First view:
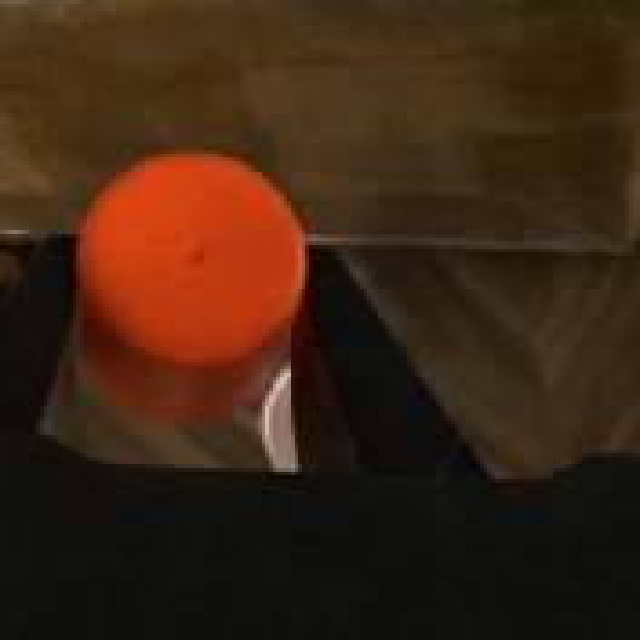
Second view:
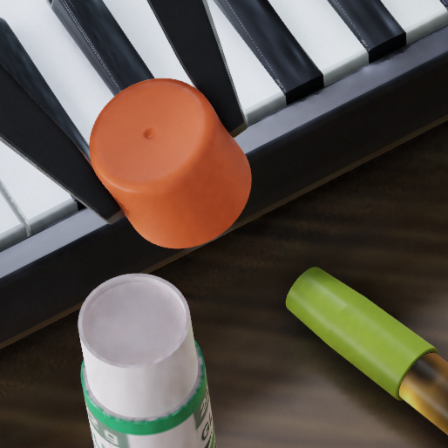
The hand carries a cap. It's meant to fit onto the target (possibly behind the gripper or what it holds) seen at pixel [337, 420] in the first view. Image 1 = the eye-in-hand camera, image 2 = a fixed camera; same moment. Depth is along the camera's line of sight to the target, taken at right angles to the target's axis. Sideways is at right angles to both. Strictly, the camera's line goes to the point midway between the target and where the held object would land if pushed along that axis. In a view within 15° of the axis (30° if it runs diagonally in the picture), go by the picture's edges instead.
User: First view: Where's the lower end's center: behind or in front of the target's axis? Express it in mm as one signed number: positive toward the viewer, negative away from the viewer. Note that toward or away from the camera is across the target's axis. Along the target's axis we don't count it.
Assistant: -8.1
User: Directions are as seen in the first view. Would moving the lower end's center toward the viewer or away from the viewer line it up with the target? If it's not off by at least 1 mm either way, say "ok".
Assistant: toward
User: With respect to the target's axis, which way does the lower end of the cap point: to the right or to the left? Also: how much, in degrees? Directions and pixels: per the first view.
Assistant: left, 13°
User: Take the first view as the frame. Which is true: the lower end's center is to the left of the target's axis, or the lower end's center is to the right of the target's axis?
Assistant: left
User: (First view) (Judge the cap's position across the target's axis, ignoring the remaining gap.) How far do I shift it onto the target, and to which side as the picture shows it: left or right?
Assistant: 12.9 mm to the right
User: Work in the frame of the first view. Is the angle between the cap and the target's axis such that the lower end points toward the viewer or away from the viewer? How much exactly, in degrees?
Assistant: away, 8°
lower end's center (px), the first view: (182, 321)
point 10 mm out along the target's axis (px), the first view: (329, 398)
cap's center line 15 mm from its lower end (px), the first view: (188, 278)
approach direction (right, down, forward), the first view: [0.21, 0.48, 0.85]
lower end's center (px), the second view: (188, 189)
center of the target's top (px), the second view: (134, 320)
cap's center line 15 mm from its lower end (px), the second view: (163, 154)
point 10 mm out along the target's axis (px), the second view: (129, 293)
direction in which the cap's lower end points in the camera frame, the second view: [0.35, 0.44, 0.83]
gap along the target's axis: 37.1 mm
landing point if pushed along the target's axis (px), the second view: (203, 293)
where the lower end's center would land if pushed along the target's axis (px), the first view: (235, 411)
